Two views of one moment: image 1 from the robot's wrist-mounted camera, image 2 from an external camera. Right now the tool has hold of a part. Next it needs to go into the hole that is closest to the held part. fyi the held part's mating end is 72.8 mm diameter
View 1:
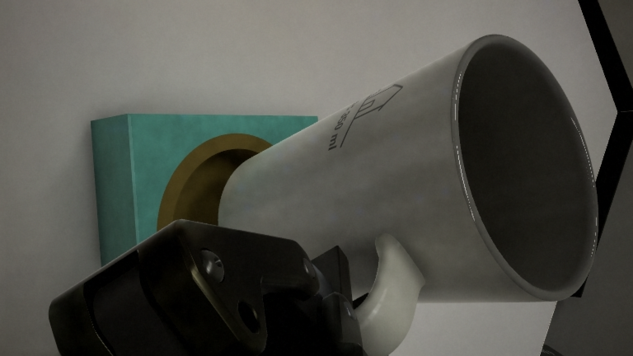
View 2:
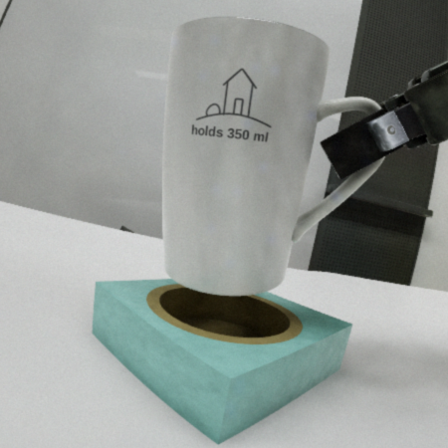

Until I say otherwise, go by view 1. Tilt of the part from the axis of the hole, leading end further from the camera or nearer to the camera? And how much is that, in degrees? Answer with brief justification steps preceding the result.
Leading end at (281, 226)
50 mm back along its center line: (358, 207)
If it were straight, that would be at (364, 231)
The difference has a component of 5.5 px nearer to the camera
At about 1.6 px/mm, that's 5.5 / 1.6 = 3.4 mm
Its rear end leans asin(3.4 / 50) = 4° that way, so its leading end points further from the camera
Answer: Further, 4°
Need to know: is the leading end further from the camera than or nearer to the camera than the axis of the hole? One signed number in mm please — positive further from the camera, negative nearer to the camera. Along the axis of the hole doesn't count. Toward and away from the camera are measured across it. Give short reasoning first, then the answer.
View 1: leading end at (281, 226), hole at (241, 228)
View 2: leading end at (224, 269), hole at (225, 309)
Let g be the gap along the axis, d the offset away from view 1's camera, and s the offset downward in view 1
s ≈ -1.9 mm
In view 1 it looks 18.1 mm out along the axis: 0.62 g + 0.78 d = 18.1
In view 2 it looks 22.5 mm out along the axis: 0.95 g + 0.25 d + 0.21 s = 22.5
Solving: g = 22.8 mm, d = 5.1 mm
Answer: 5.1
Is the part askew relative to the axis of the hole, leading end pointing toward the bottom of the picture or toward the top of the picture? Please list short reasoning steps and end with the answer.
Leading end at (281, 226)
50 mm back along its center line: (358, 207)
If it were straight, that would be at (364, 231)
The difference has a component of 23.4 px toward the top of the picture
At about 2.48 px/mm, that's 23.4 / 2.48 = 9.4 mm
Its rear end leans asin(9.4 / 50) = 11° that way, so its leading end points toward the bottom of the picture
Answer: Down
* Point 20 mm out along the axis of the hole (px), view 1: (268, 230)
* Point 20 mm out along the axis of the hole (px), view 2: (231, 276)
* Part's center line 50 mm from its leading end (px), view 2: (232, 183)
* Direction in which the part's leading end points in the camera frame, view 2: [-0.13, 0.96, 0.24]
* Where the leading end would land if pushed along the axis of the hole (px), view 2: (217, 306)
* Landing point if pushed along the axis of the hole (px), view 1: (250, 225)
